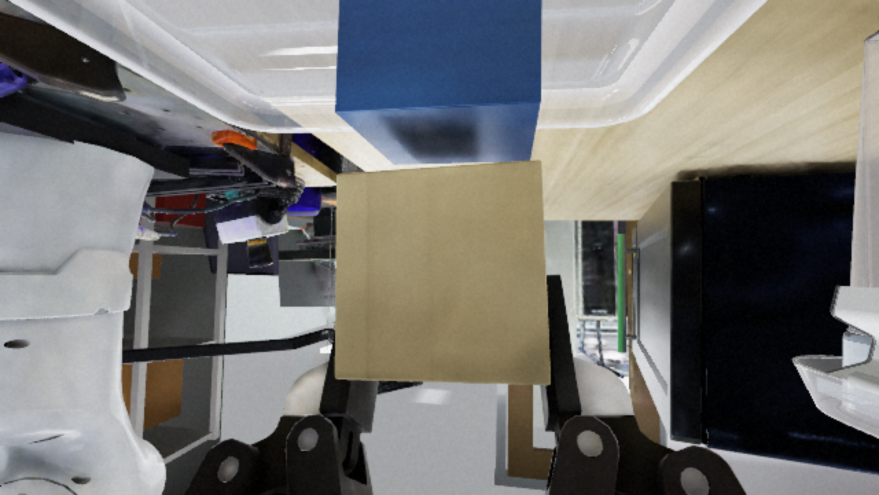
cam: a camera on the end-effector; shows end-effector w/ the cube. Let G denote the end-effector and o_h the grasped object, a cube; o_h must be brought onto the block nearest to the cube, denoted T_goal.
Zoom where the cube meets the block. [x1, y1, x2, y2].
[180, 0, 640, 460]
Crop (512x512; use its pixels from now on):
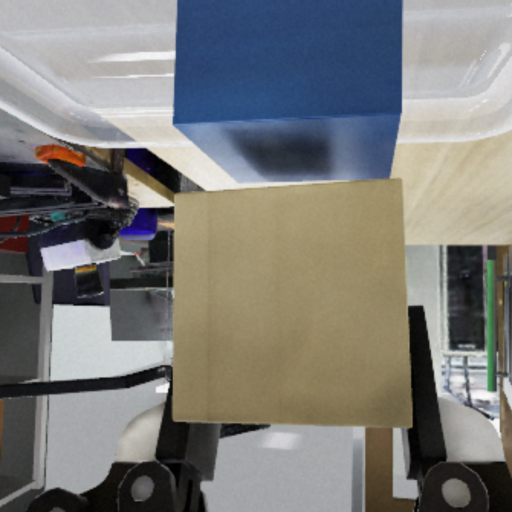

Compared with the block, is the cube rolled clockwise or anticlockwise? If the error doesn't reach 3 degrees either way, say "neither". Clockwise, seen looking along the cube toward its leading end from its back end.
neither

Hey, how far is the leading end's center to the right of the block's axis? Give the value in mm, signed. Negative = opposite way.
+0.6

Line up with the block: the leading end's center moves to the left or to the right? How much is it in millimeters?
left, 0.6 mm

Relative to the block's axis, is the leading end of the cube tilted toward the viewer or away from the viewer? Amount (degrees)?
away, 2.5 degrees

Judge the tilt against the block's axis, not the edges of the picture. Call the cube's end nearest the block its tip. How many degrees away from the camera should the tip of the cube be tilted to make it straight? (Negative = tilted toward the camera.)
-2.5°

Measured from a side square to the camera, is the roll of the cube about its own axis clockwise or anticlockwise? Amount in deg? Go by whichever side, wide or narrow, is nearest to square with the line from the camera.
anticlockwise, 8.3 degrees

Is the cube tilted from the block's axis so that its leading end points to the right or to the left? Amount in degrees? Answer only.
left, 2.3 degrees
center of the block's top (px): (299, 157)
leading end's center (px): (300, 212)
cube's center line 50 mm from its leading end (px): (304, 398)
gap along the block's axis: 15.9 mm
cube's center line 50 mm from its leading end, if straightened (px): (296, 396)
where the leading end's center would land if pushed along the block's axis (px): (301, 155)
